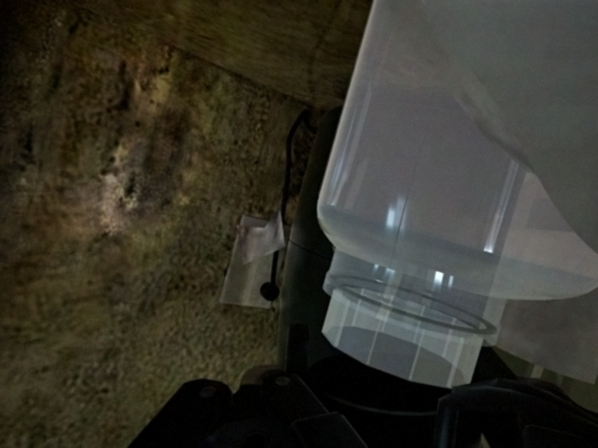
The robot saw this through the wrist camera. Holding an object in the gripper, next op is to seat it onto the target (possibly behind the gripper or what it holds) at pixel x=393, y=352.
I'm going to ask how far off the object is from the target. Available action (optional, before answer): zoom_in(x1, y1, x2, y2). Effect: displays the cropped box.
zoom_in(270, 178, 540, 448)
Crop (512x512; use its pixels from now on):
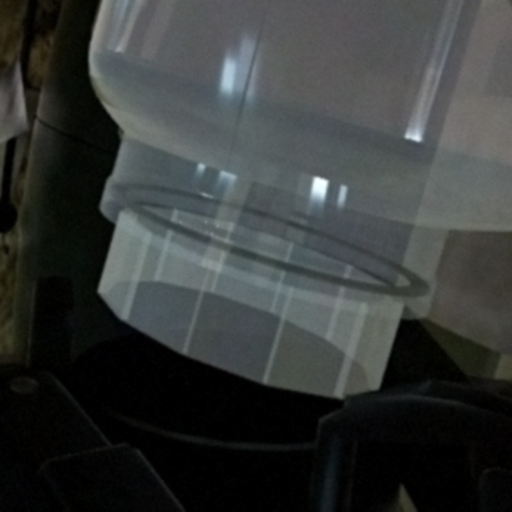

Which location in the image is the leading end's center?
(228,378)

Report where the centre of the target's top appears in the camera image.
(233,330)

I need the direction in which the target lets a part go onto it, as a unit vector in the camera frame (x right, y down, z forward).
[0.27, -0.96, -0.04]

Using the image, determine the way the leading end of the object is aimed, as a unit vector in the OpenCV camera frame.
[0.02, -1.00, -0.02]

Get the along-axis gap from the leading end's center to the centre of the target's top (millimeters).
7.5

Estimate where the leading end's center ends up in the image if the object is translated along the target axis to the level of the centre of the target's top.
(240,336)

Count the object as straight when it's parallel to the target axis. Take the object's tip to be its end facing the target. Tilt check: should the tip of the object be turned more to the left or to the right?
right

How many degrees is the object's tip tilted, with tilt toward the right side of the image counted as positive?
-14°

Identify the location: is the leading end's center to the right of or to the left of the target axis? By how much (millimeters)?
1.4 mm right

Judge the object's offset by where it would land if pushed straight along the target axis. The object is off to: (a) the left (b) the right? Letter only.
b

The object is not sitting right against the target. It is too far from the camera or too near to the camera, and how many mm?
Too near to the camera, by 2.5 mm.

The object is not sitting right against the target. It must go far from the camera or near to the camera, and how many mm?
Far from the camera, by 2.5 mm.
